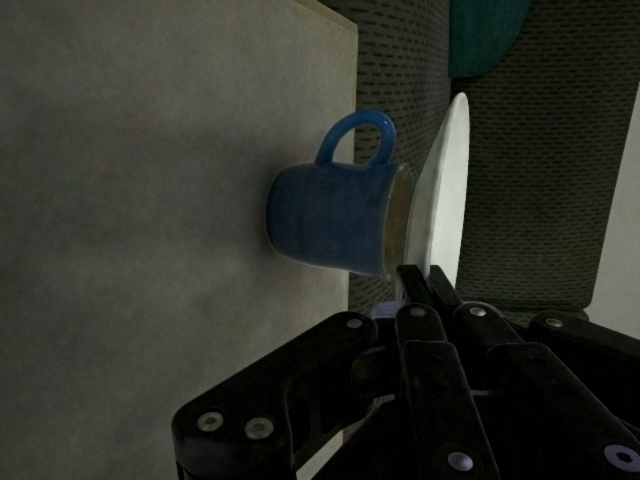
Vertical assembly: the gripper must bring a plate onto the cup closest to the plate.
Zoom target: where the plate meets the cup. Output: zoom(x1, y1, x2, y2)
zoom(300, 120, 600, 420)
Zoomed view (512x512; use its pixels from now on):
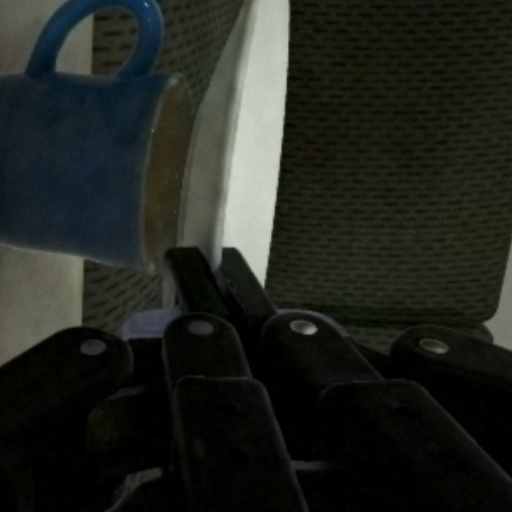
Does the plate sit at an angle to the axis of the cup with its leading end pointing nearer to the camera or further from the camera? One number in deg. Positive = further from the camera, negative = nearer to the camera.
0
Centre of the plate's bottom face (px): (201, 202)
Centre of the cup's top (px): (170, 175)
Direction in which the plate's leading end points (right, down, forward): [-0.92, -0.11, 0.37]
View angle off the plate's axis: 81°
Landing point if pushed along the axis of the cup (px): (164, 198)
